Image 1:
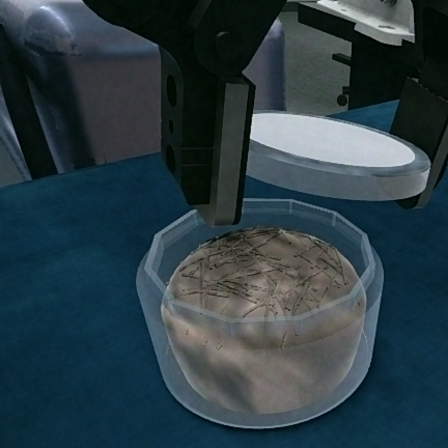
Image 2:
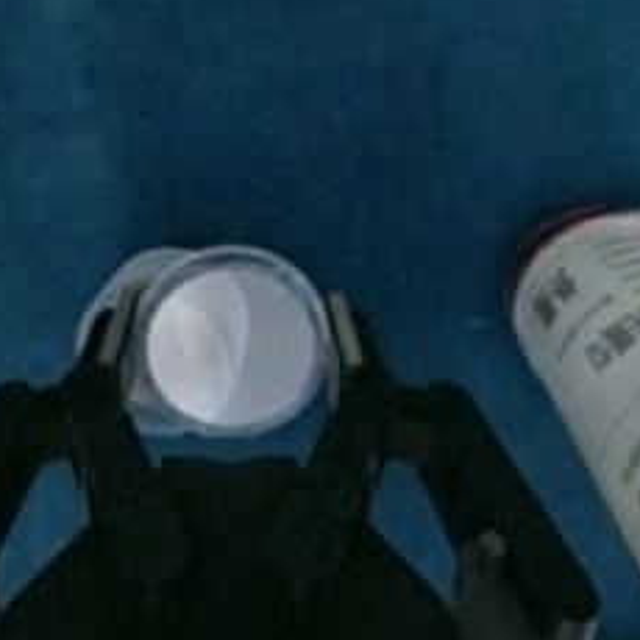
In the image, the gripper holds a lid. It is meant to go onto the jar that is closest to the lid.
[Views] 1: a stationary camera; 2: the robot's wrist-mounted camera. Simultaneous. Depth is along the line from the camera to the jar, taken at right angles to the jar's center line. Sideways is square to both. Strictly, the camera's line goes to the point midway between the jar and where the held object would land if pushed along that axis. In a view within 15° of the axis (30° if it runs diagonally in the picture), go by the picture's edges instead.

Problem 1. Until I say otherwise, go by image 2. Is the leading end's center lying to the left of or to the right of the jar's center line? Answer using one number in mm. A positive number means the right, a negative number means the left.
21.0

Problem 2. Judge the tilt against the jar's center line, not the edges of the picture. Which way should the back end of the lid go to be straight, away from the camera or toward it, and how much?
Away from the camera, 7.0 degrees.

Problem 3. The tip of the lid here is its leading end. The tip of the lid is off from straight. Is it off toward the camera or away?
away

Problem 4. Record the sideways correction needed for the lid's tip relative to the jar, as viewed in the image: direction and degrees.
Right, 7.4°

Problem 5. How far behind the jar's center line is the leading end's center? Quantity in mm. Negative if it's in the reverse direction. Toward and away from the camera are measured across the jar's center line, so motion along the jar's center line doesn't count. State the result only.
-29.8

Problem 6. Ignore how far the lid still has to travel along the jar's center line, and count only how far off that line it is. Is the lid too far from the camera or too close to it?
Too close to the camera, by 29.8 mm.
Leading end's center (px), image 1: [325, 161]
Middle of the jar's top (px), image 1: [266, 249]
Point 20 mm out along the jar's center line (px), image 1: [262, 175]
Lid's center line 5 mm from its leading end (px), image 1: [327, 144]
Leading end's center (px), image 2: [231, 337]
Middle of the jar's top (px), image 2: [151, 368]
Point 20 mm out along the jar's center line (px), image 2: [133, 406]
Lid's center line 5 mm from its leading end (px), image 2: [231, 345]
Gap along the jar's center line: 9.7 mm
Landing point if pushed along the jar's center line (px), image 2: [235, 321]
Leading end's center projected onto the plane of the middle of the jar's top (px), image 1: [324, 191]

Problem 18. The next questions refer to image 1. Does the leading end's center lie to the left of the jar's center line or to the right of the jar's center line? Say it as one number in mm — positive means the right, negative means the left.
15.8

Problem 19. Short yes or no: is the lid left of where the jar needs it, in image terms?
No
